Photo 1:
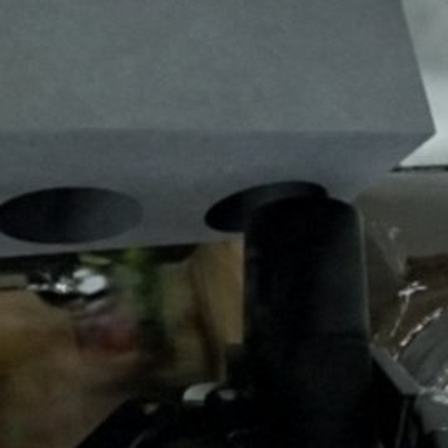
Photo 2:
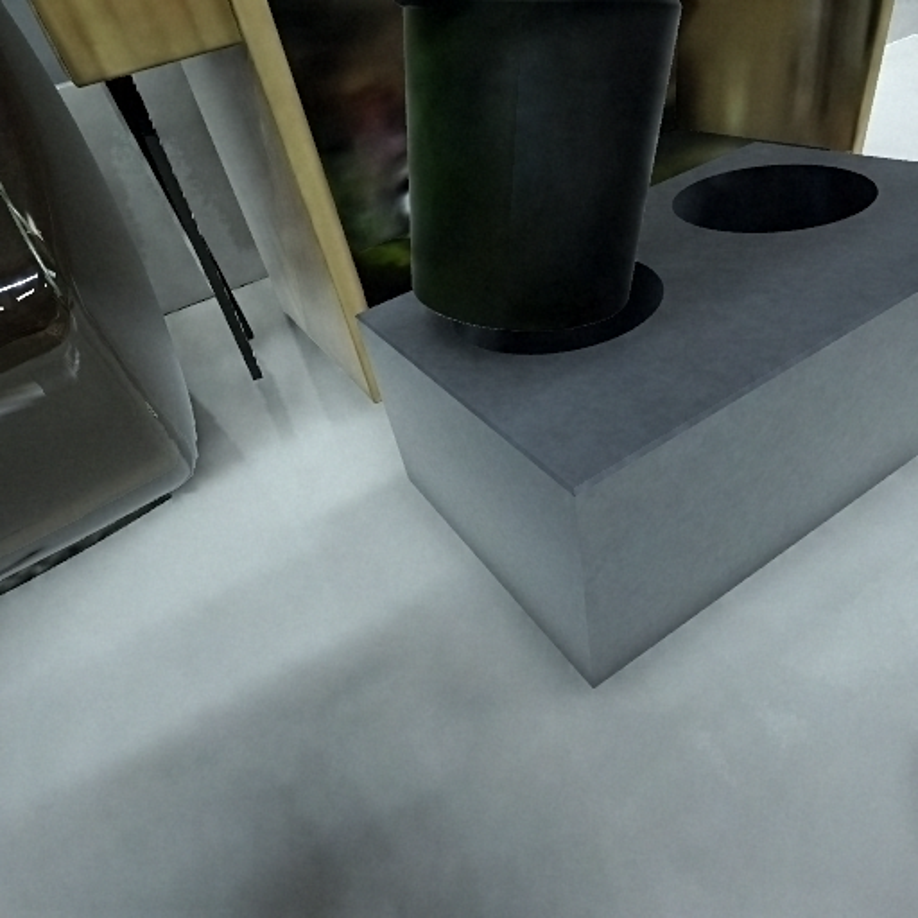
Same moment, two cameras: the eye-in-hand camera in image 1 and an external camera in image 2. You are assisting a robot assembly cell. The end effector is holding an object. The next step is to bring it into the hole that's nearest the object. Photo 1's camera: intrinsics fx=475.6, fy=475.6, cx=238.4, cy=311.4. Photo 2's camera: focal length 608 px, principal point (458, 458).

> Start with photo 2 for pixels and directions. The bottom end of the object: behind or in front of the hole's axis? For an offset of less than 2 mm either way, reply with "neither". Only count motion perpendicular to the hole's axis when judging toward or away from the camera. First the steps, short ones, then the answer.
Photo 2: leading end at (519, 288), hole at (552, 297)
Photo 1: leading end at (301, 224), hole at (265, 209)
Let g be the gap along the axis, d the offset away from photo 2's camera, and s the offset to the right in photo 2
s ≈ -6.7 mm
In photo 2 it looks 2.8 mm out along the axis: 0.9 g + 0.44 d + 0.01 s = 2.8
In photo 1 it looks 11.9 mm across the axis (right is positive): -0.86 d - 0.51 s = 11.9
Solving: g = 8.0 mm, d = -9.9 mm
Answer: in front

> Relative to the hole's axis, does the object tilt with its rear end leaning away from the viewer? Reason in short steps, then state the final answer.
If it were straight, the object would be seen about 65° from end-on
It's seen about 70° from end-on
Its rear end leans 70 - 65 = 5° away from the viewer, so its leading end points toward the viewer
Answer: yes

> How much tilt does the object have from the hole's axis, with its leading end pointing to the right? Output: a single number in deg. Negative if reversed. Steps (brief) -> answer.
Leading end at (519, 288)
30 mm back along its center line: (531, 118)
If it were straight, that would be at (496, 124)
The difference has a component of 35.2 px to the right
At about 5.95 px/mm, that's 35.2 / 5.95 = 5.9 mm
Its rear end leans asin(5.9 / 30) = 11° that way, so its leading end points to the left
Answer: -11

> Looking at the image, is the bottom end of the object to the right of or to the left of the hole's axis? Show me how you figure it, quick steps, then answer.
Leading end at (519, 288), hole at (552, 297)
Gap along the axis ≈ 8.0 mm
Pushed straight in, it lands at (524, 324)
Its miss has a component of 31.6 px to the left
Scale that way ≈ 4.73 px/mm
Offset = 31.6 / 4.73 = 6.7 mm
Answer: left
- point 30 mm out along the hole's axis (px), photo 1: (281, 288)
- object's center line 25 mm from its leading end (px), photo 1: (303, 289)
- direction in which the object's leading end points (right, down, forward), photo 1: [0.01, -0.97, 0.26]
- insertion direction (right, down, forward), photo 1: [-0.18, -0.97, 0.16]
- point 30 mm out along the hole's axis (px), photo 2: (538, 151)
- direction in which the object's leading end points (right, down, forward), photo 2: [-0.01, 0.81, 0.58]
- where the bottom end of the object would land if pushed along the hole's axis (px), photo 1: (297, 203)
